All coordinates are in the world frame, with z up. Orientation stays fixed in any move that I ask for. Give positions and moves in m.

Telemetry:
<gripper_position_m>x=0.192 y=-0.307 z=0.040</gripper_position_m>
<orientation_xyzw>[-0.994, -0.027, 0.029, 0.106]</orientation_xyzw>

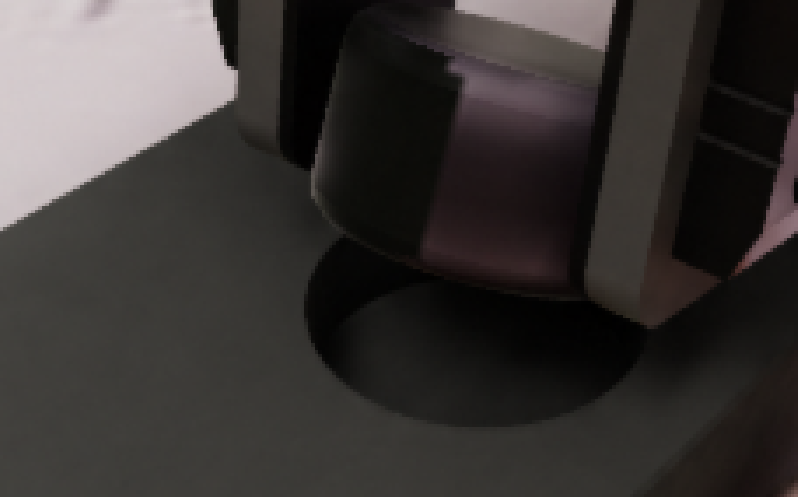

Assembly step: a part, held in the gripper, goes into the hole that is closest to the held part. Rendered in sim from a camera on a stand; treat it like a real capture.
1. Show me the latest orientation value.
[-0.994, -0.027, 0.029, 0.106]
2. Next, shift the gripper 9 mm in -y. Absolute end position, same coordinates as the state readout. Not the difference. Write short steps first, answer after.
Now at x=0.192 y=-0.307 z=0.040
Move by x=0.000 y=-0.009 z=0.000
x: 0.192 + 0.000 = 0.192
y: -0.307 - 0.009 = -0.316
z: 0.040 + 0.000 = 0.040
Answer: x=0.192 y=-0.316 z=0.040
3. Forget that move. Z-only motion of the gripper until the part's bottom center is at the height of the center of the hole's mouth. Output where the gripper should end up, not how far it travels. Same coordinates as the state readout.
x=0.192 y=-0.307 z=0.033
